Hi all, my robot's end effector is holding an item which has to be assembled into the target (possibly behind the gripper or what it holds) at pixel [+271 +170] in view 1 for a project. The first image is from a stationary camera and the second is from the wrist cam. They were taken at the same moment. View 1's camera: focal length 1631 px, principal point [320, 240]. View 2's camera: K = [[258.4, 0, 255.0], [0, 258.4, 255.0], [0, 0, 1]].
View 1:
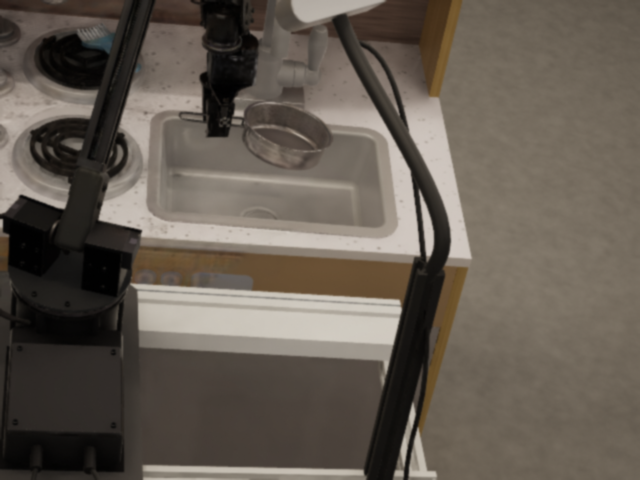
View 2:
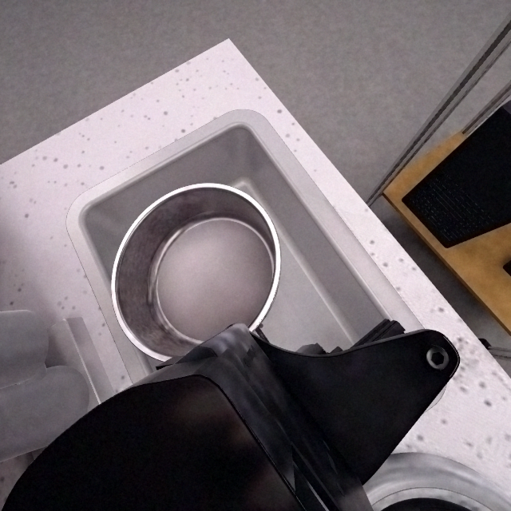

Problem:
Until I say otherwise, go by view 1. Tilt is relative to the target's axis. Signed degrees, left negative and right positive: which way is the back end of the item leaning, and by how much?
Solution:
+8°

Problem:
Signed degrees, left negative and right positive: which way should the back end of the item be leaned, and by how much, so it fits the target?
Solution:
-8°

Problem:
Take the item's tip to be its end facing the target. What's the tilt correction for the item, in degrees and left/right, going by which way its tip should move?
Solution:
8° right

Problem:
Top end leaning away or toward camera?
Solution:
away

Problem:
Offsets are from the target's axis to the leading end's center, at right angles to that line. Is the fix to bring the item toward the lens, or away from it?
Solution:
Toward the lens, 7 mm.

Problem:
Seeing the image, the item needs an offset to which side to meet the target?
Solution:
The left

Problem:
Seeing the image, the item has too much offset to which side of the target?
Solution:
The right

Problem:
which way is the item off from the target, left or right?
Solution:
right
